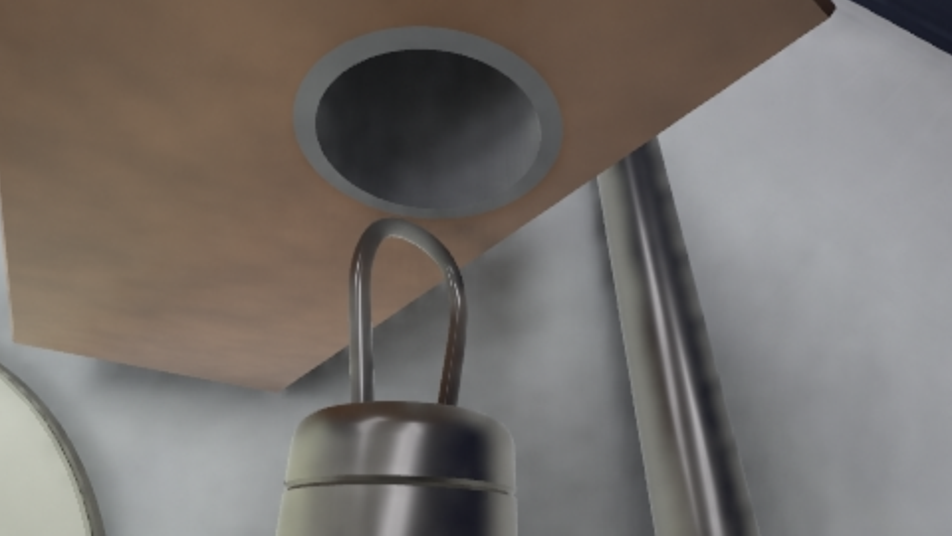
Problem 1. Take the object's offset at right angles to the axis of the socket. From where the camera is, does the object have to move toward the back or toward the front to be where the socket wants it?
front

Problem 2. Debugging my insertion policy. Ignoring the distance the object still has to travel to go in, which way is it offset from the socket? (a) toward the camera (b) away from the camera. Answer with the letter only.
b

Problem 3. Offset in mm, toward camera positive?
-8.4 mm
